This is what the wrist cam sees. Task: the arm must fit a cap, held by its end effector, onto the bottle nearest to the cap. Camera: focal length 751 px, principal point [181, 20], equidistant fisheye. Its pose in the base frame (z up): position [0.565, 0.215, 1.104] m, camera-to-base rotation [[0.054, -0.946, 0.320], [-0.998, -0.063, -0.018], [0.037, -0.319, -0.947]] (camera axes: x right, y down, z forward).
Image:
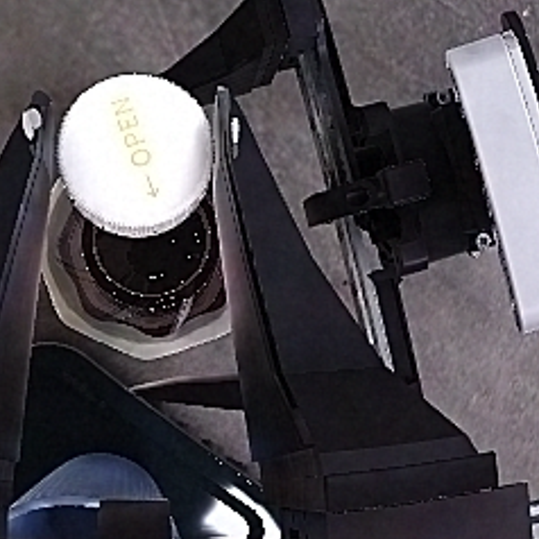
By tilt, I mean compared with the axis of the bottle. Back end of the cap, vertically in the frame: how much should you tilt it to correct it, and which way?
4.3°, down

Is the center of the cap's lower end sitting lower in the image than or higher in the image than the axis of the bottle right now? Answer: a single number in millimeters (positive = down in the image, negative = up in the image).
-15

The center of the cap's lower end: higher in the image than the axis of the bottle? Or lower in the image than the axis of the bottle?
Higher

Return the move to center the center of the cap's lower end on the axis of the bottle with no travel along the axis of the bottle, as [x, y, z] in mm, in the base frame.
[-14.6, -3.9, 0.0]
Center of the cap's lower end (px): [136, 164]
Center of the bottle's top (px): [151, 237]
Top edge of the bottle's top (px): [151, 178]
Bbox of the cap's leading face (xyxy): [63, 95, 209, 237]
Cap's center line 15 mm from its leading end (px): [135, 148]
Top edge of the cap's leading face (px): [137, 95]
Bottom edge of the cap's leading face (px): [135, 237]
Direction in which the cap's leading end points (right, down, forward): [-0.04, 0.39, 0.92]
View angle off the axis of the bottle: 2.0 degrees
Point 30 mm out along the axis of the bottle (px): [151, 231]

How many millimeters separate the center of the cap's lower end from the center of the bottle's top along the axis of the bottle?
Hard to tell when looking along the axis: about 0 to 14 mm. A look from the side would help.
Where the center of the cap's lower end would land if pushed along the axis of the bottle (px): [136, 166]
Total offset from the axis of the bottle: 15 mm
